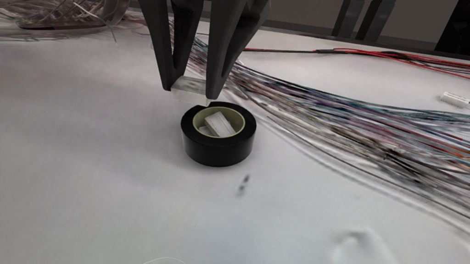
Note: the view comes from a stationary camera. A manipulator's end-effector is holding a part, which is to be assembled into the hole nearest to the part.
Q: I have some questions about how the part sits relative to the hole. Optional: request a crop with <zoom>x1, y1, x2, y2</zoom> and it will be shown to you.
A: <zoom>120, 30, 280, 190</zoom>
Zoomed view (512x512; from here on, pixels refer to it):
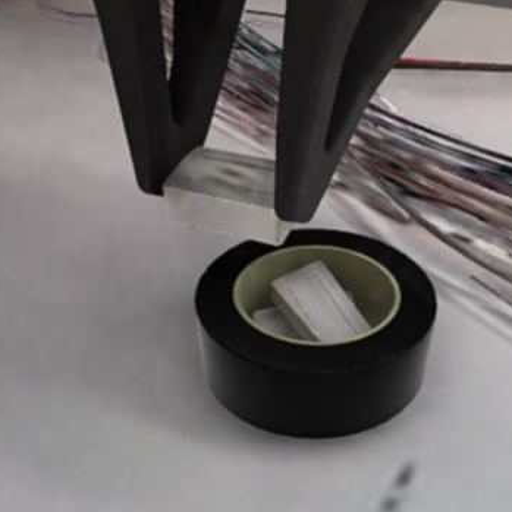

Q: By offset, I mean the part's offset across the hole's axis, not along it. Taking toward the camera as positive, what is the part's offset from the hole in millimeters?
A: -3.2 mm

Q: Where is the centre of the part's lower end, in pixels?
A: x=236, y=210

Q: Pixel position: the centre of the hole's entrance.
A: x=317, y=289

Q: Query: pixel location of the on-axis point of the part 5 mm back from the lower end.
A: x=234, y=189

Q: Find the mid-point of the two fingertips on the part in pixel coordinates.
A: x=226, y=208

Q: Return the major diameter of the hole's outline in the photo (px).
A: 157 px

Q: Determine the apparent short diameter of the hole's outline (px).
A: 93 px

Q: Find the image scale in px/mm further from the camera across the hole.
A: 2.5

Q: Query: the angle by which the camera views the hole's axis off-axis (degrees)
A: 53 degrees

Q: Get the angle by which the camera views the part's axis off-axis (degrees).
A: 61 degrees

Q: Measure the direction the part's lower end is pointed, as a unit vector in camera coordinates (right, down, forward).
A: [-0.06, 0.76, 0.64]

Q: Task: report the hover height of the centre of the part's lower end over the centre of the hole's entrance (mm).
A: 19.5 mm

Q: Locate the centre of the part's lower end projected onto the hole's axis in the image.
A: x=319, y=218
